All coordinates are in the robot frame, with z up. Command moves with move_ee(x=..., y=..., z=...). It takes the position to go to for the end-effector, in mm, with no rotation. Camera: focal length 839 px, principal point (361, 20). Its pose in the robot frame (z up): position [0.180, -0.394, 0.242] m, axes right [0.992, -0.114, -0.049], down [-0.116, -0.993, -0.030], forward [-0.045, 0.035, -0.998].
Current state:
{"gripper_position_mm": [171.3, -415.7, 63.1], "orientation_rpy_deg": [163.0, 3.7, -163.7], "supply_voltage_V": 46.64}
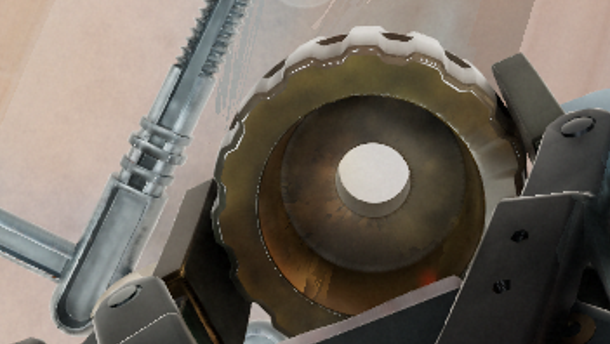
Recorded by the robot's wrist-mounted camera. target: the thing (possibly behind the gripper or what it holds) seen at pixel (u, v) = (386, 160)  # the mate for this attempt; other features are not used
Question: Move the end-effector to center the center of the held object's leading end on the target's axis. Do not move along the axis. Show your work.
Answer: Now at [171.3, -415.7, 63.1]
Move by [2.5, -0.2, 0.0]
x: 171.3 + 2.5 = 173.8
y: -415.7 - 0.2 = -415.9
z: 63.1 + 0.0 = 63.1
=> move_ee(x=173.8, y=-415.9, z=63.1)
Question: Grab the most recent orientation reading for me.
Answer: [163.0, 3.7, -163.7]
